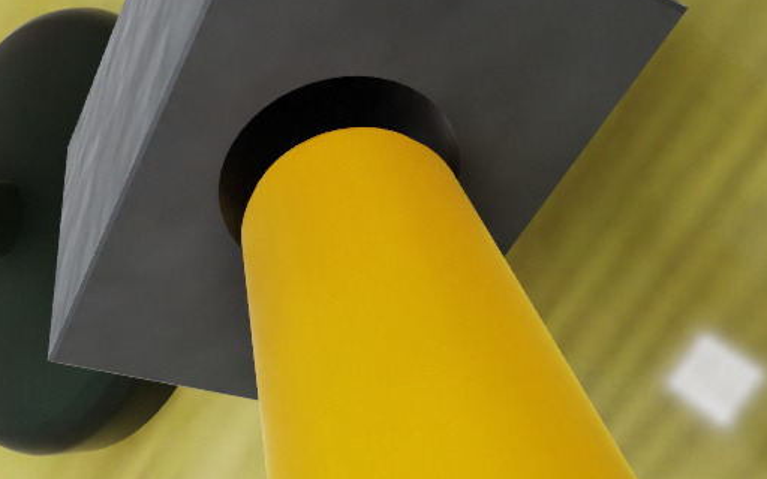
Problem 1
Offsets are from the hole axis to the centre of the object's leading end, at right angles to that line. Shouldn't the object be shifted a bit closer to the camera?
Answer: Yes
